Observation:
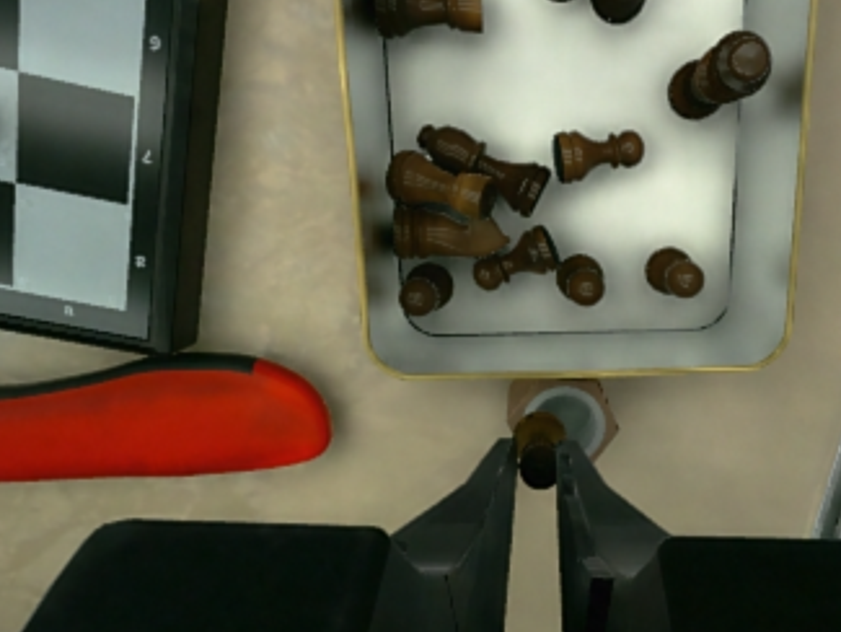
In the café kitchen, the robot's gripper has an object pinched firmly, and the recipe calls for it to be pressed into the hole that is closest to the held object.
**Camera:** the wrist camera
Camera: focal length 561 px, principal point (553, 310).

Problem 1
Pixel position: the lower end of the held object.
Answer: (539, 434)

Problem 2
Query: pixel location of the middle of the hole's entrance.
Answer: (563, 426)

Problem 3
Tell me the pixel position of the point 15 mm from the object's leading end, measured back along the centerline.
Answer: (540, 454)

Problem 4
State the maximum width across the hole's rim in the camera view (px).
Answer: 67

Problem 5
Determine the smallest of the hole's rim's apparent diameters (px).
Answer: 62

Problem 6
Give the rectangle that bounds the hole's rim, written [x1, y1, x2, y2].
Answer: [529, 394, 596, 457]

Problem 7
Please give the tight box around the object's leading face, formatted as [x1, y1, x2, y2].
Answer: [513, 409, 565, 459]

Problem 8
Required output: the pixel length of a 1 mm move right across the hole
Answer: 3.2

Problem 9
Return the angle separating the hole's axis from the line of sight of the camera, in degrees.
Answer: 24

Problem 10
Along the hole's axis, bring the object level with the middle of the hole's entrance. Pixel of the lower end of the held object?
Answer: (539, 429)
